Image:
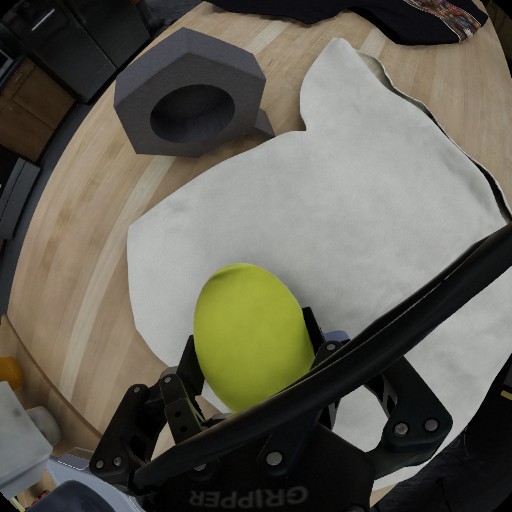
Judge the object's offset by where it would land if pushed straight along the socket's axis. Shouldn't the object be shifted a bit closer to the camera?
Yes

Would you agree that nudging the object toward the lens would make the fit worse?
No

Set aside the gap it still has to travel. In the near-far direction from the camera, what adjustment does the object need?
Move it nearer the camera.

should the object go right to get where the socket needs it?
no

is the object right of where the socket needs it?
yes

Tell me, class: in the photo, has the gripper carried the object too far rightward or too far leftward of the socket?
It has carried it too far rightward.
